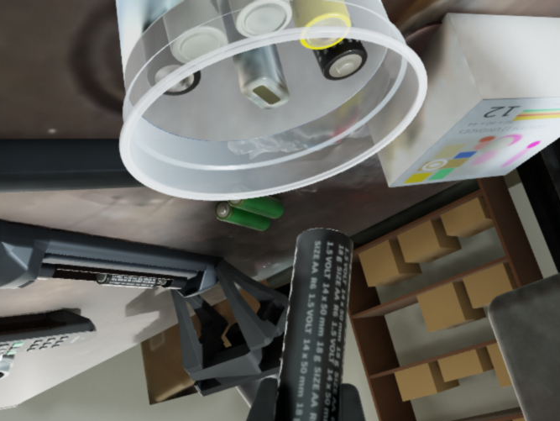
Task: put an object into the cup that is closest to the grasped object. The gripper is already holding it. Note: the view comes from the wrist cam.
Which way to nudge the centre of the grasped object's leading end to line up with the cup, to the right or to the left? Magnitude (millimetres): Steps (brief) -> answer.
Leading end at (325, 239), cup at (278, 135)
Gap along the axis ≈ 31.4 mm
Pushed straight in, it lands at (294, 130)
Its miss has a component of 16.1 px to the right
Scale that way ≈ 3.75 px/mm
Offset = 16.1 / 3.75 = 4.3 mm
Answer: 4.3 mm left

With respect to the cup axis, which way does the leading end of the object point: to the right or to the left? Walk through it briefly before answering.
Leading end at (325, 239)
30 mm back along its center line: (313, 357)
If it were straight, that would be at (359, 357)
The difference has a component of 43.8 px to the left
At about 4.31 px/mm, that's 43.8 / 4.31 = 10.2 mm
Its back end leans asin(10.2 / 30) = 20° that way, so its leading end points to the right
Answer: Right

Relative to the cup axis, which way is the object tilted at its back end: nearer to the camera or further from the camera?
Nearer

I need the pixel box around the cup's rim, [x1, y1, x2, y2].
[129, 38, 418, 197]

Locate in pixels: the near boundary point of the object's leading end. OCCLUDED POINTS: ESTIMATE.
(324, 226)

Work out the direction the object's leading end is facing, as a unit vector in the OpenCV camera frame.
[0.11, -0.89, 0.44]

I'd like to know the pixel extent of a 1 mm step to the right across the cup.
3.7

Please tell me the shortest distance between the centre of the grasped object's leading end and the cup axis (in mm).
4.3
